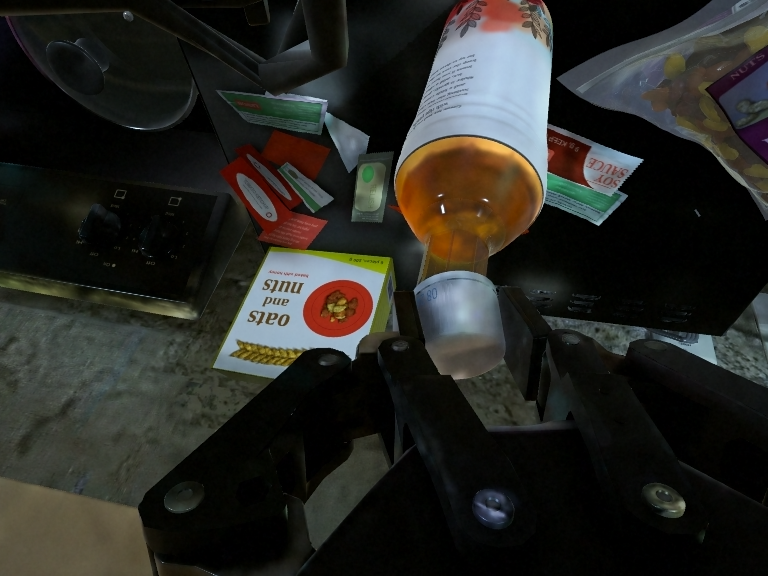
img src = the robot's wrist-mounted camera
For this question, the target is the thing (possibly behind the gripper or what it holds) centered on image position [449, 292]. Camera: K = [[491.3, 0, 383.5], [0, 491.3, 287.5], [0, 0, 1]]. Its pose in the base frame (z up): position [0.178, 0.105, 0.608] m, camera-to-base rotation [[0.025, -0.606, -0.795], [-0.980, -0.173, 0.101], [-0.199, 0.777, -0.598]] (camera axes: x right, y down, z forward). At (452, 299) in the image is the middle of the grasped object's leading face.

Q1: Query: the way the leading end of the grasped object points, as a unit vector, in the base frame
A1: [-0.05, 0.21, -0.98]
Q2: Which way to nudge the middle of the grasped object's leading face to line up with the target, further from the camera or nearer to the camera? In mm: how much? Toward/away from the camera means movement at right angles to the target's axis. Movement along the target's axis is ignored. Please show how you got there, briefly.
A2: Leading end at (452, 299), target at (449, 292)
Gap along the axis ≈ 7.9 mm
Pushed straight on, it lands at (455, 282)
Its miss has a component of 10.8 px nearer to the camera
Scale that way ≈ 1.68 px/mm
Offset = 10.8 / 1.68 = 6.4 mm
=> 6.4 mm further
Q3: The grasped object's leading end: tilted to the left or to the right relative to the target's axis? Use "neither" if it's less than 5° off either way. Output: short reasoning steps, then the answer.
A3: Leading end at (452, 299)
20 mm back along its center line: (459, 346)
If it were straight, that would be at (445, 347)
The difference has a component of 13.2 px to the right
At about 3.07 px/mm, that's 13.2 / 3.07 = 4.3 mm
Its back end leans asin(4.3 / 20) = 12° that way, so its leading end points to the left
=> left
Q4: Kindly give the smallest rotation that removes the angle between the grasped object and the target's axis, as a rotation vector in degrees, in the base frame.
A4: [-12, -3, 0]
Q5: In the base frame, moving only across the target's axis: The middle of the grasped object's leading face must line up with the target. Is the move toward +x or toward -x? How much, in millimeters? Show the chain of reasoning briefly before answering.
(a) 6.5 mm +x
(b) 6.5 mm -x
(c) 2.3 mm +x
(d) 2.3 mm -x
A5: Move to the right ≈ -1.7 mm, along [0.04, -1.00, 0.00]
Move further from the camera ≈ 6.4 mm, along [-1.00, -0.04, 0.00]
x: -1.7 × 0.04 + 6.4 × -1.0 = -6.5 mm
=> b
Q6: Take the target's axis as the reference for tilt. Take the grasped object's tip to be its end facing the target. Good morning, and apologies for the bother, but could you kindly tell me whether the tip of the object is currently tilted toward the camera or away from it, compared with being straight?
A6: Away
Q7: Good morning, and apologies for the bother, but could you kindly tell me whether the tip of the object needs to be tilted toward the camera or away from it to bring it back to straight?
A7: Toward
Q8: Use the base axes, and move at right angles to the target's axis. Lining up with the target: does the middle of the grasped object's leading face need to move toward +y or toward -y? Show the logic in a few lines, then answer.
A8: Move to the right ≈ -1.7 mm, along [0.04, -1.00, 0.00]
Move further from the camera ≈ 6.4 mm, along [-1.00, -0.04, 0.00]
y: -1.7 × -1.0 + 6.4 × -0.04 = 1.4 mm
=> +y
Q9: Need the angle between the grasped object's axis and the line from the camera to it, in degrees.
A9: 52
